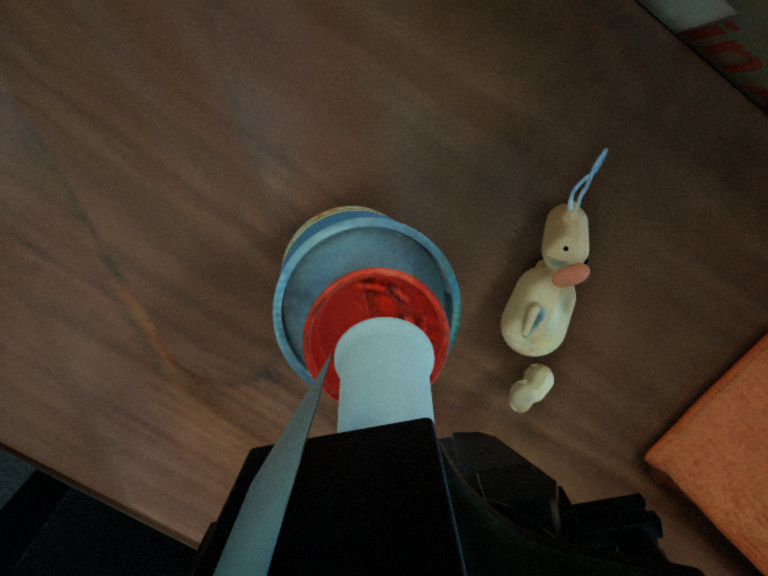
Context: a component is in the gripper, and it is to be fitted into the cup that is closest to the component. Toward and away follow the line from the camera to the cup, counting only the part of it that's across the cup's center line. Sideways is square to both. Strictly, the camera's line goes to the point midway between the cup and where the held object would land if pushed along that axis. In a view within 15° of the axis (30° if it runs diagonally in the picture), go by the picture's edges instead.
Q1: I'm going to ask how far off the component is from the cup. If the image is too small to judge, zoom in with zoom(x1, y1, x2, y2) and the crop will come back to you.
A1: zoom(230, 230, 490, 490)
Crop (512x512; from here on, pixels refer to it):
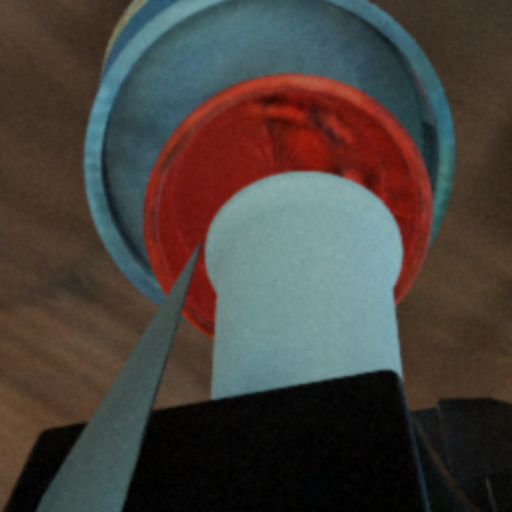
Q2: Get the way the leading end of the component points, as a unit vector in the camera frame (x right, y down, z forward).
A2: [-0.02, -0.53, 0.85]
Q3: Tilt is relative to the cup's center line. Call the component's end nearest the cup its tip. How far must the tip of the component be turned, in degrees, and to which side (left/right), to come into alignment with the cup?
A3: 14 degrees, left
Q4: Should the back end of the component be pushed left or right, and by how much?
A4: Right, 14°
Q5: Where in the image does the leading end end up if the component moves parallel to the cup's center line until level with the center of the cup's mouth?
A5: [290, 220]
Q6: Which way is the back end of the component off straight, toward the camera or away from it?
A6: Away from the camera, by 17°.
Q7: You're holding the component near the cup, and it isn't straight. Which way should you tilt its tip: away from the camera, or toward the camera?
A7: away
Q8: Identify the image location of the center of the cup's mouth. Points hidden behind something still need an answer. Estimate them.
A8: [290, 220]
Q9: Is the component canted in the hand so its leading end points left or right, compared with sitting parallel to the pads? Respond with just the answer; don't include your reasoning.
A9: right
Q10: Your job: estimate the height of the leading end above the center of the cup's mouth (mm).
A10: 16.3
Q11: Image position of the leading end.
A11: [303, 250]
